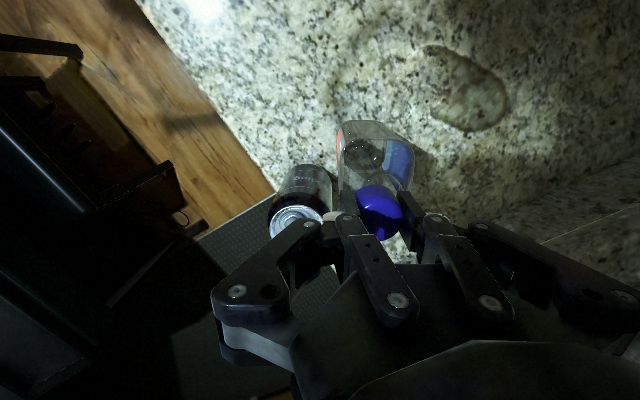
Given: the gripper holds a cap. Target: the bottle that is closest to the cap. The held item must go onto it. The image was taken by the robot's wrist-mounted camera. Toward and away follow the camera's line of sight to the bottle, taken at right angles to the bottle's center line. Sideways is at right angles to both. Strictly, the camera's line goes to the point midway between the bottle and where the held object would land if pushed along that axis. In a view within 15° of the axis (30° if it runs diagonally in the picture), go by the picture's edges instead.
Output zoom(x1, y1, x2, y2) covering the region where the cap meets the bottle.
zoom(310, 140, 420, 250)
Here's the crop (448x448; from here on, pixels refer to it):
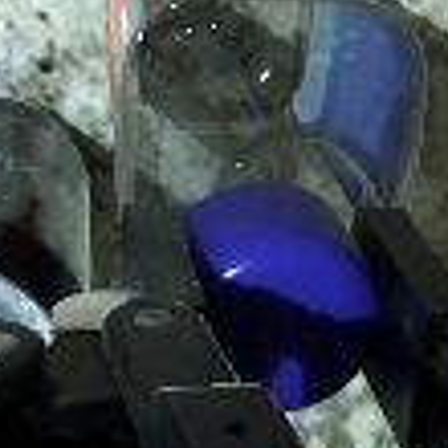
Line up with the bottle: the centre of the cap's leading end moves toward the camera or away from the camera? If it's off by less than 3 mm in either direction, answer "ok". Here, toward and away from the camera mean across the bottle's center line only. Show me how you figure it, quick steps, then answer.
Leading end at [253, 269], bottle at [312, 238]
Gap along the axis ≈ 13.3 mm
Pushed straight on, it lands at [242, 236]
Its miss has a component of 27.4 px toward the camera
Scale that way ≈ 5.37 px/mm
Offset = 27.4 / 5.37 = 5.1 mm
=> Away
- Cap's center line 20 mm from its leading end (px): [280, 340]
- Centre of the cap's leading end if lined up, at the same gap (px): [329, 272]
